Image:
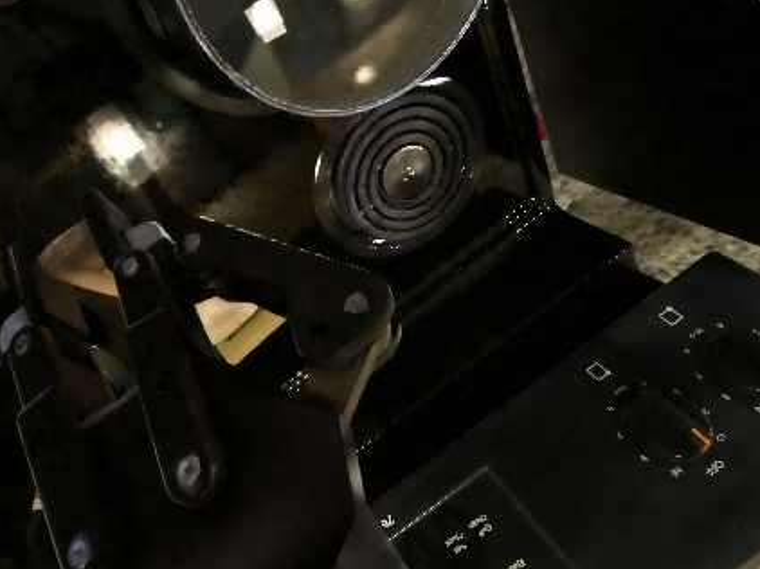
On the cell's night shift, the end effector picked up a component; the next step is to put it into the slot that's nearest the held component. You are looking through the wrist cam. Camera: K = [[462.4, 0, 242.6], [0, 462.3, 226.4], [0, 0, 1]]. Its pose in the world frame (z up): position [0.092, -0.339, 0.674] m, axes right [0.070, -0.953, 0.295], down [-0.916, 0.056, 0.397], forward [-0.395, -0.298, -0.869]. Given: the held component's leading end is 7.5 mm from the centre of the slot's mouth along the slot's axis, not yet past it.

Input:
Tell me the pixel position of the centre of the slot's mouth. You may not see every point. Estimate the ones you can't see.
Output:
[244, 320]
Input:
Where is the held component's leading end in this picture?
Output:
[238, 323]
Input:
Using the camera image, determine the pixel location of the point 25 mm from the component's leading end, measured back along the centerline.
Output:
[233, 320]
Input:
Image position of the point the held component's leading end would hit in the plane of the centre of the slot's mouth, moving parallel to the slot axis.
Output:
[241, 325]
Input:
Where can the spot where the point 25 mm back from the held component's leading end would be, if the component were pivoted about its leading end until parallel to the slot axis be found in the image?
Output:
[229, 316]
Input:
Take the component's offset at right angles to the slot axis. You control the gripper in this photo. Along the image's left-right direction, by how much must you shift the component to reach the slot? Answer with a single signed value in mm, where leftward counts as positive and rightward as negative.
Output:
-2.8 mm
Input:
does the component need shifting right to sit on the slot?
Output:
yes
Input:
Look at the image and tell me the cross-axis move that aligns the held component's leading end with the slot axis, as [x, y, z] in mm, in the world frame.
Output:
[4.0, -3.2, -2.2]
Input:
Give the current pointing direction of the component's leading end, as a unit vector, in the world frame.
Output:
[-0.62, -0.45, -0.64]
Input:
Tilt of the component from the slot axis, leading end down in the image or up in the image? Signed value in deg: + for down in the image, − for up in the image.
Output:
-9
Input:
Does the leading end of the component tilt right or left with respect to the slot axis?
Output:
Left
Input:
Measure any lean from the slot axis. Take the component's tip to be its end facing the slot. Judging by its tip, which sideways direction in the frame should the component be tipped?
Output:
Right
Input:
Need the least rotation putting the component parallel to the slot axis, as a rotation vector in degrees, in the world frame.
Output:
[-7, 9, 1]
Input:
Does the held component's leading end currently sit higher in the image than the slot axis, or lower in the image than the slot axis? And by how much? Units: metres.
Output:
0.0048 m lower
